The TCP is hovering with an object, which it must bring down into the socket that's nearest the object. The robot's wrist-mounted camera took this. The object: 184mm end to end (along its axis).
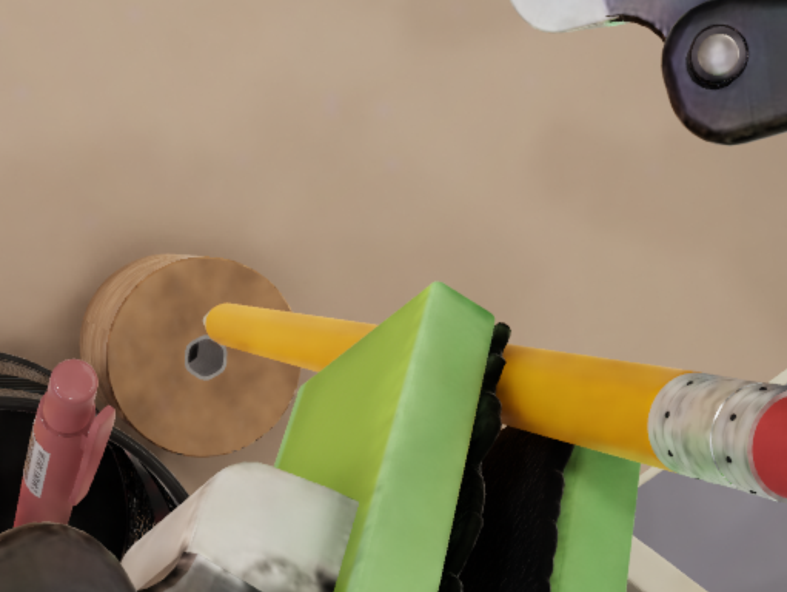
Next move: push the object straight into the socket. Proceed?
No. Move the object 8.2 mm right and 10.4 mm toward the bottom of the picture. Then guide it straight in.
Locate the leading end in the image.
[204, 319]
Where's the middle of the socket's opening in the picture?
[205, 357]
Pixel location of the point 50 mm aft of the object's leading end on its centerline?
[271, 333]
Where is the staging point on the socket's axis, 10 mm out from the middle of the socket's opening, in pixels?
[216, 361]
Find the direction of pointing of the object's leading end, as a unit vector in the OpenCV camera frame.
[-0.20, -0.04, 0.98]
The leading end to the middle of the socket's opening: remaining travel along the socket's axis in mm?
Can't tell exactly from nearly end-on: about 24 to 55 mm. A side view would help.
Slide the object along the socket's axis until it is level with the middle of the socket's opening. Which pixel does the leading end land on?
[168, 309]
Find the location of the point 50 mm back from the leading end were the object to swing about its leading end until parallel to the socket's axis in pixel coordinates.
[275, 339]
